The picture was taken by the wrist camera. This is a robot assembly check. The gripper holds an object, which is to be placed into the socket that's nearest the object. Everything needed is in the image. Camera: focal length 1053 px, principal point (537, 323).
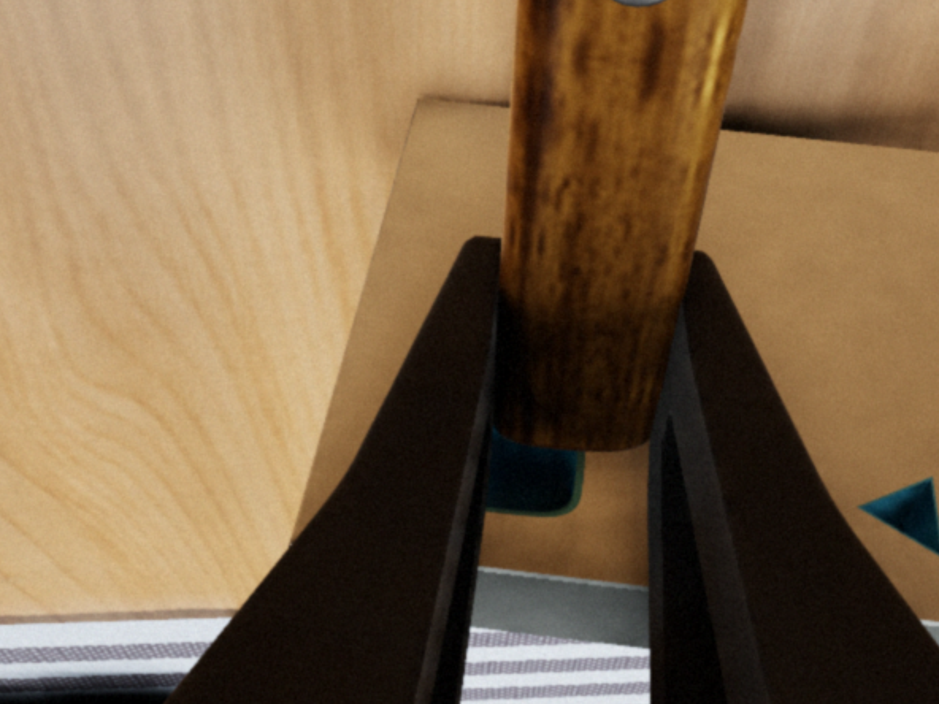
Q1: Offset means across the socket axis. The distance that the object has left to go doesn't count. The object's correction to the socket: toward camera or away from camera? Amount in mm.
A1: Away from camera, 0.8 mm.
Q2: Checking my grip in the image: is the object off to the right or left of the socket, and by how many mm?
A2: Right, 8.0 mm
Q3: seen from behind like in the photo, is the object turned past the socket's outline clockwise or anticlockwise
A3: anticlockwise
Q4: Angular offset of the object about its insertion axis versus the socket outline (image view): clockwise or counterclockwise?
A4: counterclockwise
